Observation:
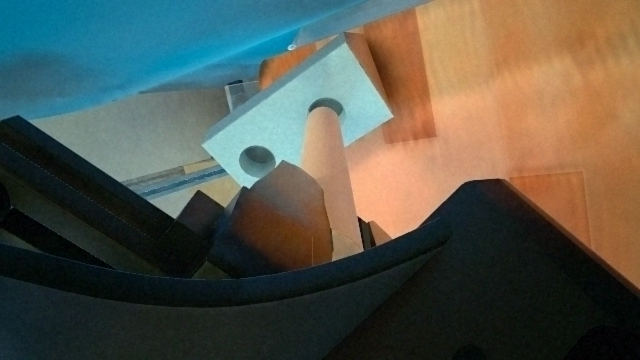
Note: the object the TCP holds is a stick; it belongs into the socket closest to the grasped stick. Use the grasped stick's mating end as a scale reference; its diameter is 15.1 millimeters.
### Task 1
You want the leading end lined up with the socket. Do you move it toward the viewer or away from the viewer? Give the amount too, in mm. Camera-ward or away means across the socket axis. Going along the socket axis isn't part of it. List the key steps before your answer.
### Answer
Leading end at [323, 122], socket at [326, 116]
Gap along the axis ≈ 12.0 mm
Pushed straight in, it lands at [322, 112]
Its miss has a component of 3.6 px toward the viewer
Scale that way ≈ 1.94 px/mm
Offset = 3.6 / 1.94 = 1.9 mm
=> Away, 1.9 mm
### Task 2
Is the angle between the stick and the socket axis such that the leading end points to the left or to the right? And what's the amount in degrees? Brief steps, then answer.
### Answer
Leading end at [323, 122]
50 mm back along its center line: [324, 157]
If it were straight, that would be at [325, 179]
The difference has a component of 0.0 px to the left
At about 2.88 px/mm, that's 0.0 / 2.88 = 0.0 mm
Its rear end leans asin(0.0 / 50) = 0° that way
=> 0 degrees
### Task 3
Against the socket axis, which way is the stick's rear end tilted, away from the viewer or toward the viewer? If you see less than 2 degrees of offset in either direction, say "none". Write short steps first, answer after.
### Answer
If it were straight, the stick would be seen about 23° from end-on
It's seen about 14° from end-on
Its rear end leans 23 - 14 = 9° toward the viewer, so its leading end points away from the viewer
=> Toward
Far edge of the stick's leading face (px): [324, 138]
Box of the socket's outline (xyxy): [306, 97, 345, 134]
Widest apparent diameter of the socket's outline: 39 px
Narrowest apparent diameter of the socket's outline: 36 px
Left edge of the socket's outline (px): [306, 117]
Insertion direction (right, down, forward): [-0.01, -0.52, 0.85]
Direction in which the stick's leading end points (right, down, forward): [0.00, -0.37, 0.93]
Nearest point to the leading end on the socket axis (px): [327, 126]
